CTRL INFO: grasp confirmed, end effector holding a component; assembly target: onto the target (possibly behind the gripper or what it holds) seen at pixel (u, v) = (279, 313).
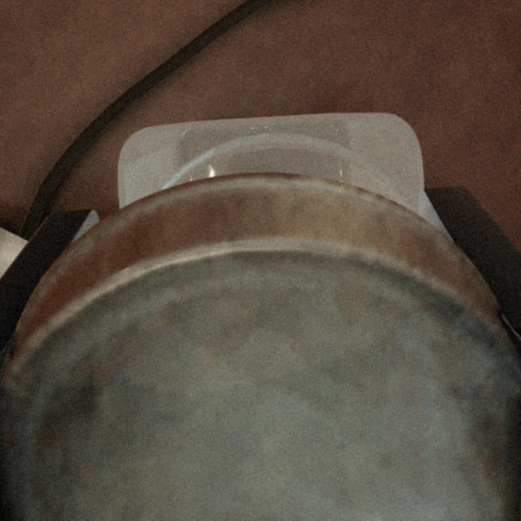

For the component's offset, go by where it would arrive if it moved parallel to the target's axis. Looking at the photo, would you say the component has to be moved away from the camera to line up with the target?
No

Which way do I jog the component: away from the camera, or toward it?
toward

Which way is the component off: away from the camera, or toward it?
away

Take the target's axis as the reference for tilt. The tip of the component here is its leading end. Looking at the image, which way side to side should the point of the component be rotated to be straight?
Right

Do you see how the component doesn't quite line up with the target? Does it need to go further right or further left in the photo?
It needs to go further right.

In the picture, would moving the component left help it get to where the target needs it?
No

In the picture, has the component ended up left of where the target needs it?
Yes

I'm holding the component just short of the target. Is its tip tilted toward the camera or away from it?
Toward the camera.

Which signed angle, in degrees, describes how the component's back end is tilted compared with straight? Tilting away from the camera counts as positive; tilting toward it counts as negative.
+20°

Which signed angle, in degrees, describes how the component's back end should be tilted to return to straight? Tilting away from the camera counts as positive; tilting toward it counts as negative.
-20°
